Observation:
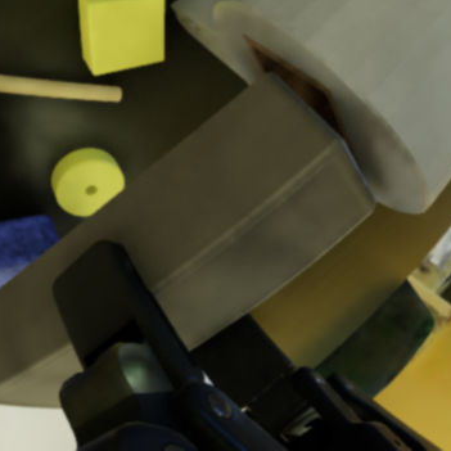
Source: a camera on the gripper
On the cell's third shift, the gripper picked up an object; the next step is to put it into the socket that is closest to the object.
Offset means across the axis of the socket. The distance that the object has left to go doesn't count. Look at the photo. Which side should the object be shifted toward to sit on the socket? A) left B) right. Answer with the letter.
A
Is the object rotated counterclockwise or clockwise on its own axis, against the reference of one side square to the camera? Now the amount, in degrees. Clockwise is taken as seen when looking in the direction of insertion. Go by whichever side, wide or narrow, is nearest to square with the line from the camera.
30° counterclockwise
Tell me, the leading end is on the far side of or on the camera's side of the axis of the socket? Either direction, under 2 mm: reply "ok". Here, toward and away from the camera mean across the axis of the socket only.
camera's side
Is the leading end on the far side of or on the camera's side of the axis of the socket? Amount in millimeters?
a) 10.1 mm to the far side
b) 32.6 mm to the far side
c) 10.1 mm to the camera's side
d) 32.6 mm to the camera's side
c
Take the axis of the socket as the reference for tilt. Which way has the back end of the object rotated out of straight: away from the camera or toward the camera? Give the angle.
Away from the camera, 7°
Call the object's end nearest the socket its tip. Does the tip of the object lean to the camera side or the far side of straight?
It leans to the camera side, by 7°.
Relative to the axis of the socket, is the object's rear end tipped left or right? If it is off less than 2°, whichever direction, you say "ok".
left
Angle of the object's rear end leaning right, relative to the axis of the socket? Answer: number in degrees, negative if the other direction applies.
-4
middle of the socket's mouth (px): (310, 118)
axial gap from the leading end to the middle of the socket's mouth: 3.6 mm
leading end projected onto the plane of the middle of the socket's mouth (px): (340, 134)
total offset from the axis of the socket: 13.6 mm
